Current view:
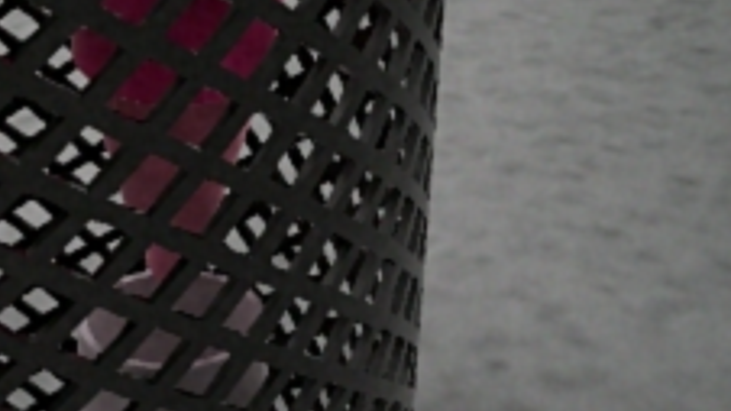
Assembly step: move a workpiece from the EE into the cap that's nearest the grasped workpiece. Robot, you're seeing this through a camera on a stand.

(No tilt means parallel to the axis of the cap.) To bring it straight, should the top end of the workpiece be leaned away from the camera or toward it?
Lean it 10 degrees away from the camera.

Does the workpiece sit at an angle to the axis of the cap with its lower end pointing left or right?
left

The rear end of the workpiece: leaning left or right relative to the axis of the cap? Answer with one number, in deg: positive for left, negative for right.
-2

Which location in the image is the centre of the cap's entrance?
(171, 316)

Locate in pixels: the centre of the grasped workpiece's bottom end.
(170, 275)

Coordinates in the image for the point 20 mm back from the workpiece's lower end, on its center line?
(174, 77)

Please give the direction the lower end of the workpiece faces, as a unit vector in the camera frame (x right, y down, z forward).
[0.07, 0.73, 0.68]

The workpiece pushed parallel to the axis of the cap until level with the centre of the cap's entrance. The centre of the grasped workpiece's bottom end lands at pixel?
(172, 315)

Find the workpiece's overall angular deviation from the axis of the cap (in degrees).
11 degrees
